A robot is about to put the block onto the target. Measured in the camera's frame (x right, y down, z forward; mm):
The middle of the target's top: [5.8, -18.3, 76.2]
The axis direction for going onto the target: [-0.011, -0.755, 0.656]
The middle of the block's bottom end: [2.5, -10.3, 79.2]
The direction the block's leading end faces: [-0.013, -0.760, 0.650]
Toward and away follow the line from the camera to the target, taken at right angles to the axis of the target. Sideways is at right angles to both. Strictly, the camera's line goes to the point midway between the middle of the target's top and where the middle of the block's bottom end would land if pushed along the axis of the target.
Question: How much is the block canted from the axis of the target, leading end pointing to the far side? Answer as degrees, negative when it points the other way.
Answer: 0
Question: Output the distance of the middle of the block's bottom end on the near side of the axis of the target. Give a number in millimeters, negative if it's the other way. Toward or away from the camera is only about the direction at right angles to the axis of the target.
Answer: -7.1
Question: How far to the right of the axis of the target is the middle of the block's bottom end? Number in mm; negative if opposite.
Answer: -4.1
